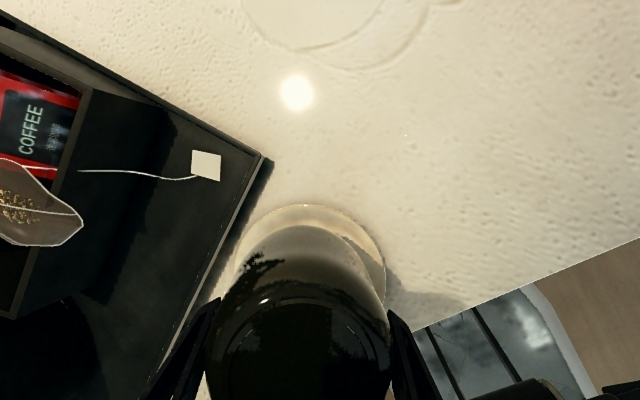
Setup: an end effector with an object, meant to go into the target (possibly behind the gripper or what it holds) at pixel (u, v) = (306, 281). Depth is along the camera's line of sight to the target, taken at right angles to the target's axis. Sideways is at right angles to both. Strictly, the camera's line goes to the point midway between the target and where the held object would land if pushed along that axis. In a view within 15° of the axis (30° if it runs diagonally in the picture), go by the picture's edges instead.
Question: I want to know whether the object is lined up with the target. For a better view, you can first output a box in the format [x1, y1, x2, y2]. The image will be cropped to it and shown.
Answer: [100, 90, 410, 400]
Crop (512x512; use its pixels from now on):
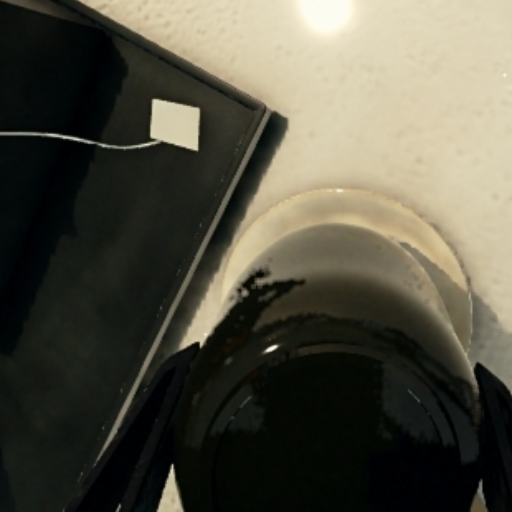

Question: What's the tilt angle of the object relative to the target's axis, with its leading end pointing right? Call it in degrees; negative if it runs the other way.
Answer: -8

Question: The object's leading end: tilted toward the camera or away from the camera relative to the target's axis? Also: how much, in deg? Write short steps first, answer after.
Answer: Leading end at [334, 326]
50 mm back along its center line: [332, 384]
If it were straight, that would be at [301, 397]
The difference has a component of 23.5 px toward the camera
At about 2.92 px/mm, that's 23.5 / 2.92 = 8.0 mm
Its back end leans asin(8.0 / 50) = 9° that way, so its leading end points away from the camera
=> away, 9°

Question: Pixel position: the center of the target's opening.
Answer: [341, 315]

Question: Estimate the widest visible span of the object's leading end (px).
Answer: 211 px

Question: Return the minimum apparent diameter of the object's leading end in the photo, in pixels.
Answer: 205 px

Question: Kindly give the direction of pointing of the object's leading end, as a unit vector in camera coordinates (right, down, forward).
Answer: [-0.06, -0.03, 1.00]

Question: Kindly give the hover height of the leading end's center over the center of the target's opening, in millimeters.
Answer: 14.3 mm

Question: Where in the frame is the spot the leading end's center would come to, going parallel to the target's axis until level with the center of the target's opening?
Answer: [340, 312]
